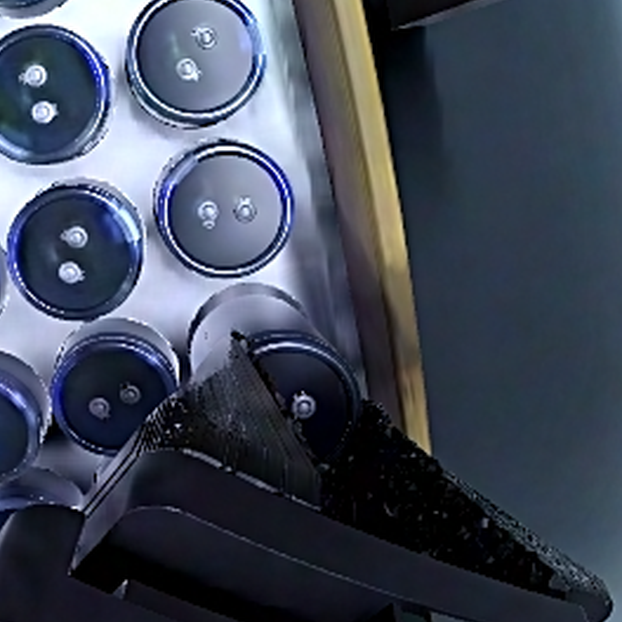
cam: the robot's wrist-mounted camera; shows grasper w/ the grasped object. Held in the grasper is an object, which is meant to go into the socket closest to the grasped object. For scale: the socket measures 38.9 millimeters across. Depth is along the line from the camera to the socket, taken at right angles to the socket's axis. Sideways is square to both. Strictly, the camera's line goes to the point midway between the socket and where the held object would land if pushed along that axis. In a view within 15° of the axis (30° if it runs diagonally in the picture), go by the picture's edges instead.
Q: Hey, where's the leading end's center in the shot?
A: x=252, y=354

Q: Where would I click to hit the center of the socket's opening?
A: x=250, y=342

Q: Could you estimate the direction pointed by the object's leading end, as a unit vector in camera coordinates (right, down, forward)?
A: [-0.14, -0.03, 0.99]

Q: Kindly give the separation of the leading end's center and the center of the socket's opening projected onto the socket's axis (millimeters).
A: 9.1 mm

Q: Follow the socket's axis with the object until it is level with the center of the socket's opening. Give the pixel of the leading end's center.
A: x=248, y=344

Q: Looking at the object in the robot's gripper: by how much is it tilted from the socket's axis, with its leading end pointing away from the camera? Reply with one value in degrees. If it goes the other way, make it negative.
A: 4
